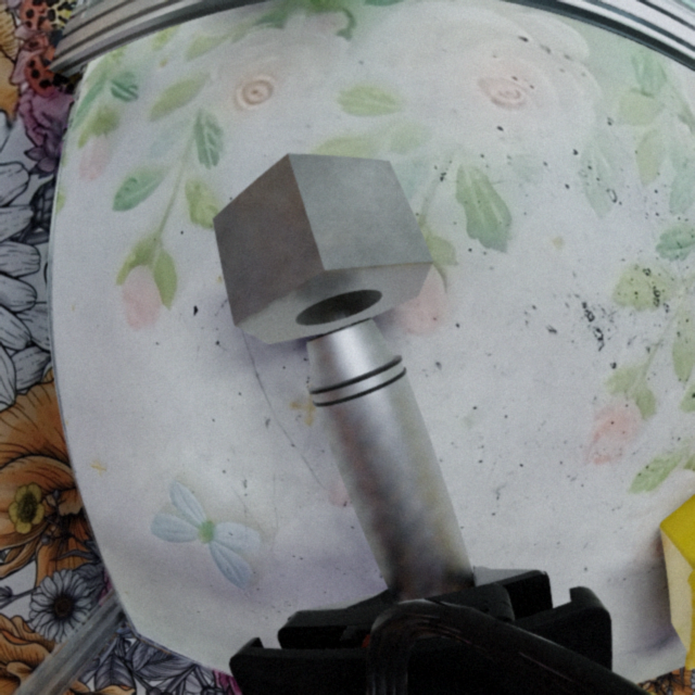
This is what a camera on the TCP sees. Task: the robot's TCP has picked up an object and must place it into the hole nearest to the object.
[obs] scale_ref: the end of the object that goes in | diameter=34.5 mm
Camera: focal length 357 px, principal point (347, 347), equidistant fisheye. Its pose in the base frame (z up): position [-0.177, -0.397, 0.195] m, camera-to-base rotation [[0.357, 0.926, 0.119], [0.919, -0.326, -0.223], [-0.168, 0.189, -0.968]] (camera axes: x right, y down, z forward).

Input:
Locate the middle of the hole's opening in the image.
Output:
(339, 308)
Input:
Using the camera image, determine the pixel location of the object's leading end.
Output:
(338, 328)
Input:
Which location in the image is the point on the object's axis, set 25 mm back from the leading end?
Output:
(363, 396)
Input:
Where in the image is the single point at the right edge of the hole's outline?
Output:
(382, 295)
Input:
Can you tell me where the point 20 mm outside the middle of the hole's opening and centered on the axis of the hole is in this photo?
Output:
(354, 357)
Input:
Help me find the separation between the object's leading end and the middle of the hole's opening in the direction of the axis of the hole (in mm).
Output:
10.6
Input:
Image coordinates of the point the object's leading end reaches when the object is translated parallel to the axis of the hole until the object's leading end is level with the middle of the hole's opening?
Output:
(329, 300)
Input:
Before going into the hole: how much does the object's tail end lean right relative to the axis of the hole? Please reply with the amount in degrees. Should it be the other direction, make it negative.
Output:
+2.6
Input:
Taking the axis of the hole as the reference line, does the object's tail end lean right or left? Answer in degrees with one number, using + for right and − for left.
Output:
+2.6
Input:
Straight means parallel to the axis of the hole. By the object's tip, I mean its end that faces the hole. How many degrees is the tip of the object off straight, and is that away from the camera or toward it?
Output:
11.5°, toward the camera
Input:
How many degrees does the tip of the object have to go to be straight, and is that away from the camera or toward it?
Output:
11.5°, away from the camera
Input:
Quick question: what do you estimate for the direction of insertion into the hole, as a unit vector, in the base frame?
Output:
[-0.96, 0.00, -0.28]
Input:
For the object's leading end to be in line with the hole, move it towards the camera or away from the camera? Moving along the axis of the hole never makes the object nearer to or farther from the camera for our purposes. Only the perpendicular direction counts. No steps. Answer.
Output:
Away
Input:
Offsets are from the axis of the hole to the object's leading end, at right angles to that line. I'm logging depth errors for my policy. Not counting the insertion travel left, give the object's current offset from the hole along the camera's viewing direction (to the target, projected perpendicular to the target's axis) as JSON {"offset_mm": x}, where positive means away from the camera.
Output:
{"offset_mm": -14.5}
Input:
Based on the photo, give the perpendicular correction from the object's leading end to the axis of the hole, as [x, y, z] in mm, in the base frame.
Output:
[4.1, -0.8, -14.1]
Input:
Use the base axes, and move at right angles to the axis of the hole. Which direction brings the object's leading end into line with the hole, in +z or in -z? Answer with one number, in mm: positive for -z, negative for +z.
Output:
+14.1
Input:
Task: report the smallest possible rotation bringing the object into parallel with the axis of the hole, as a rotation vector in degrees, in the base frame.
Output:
[0, -12, 0]
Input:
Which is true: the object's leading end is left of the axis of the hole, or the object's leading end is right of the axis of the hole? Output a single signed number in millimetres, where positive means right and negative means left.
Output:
-2.5
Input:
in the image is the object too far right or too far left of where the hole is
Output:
too far left
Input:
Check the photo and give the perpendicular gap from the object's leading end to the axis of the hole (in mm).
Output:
14.7
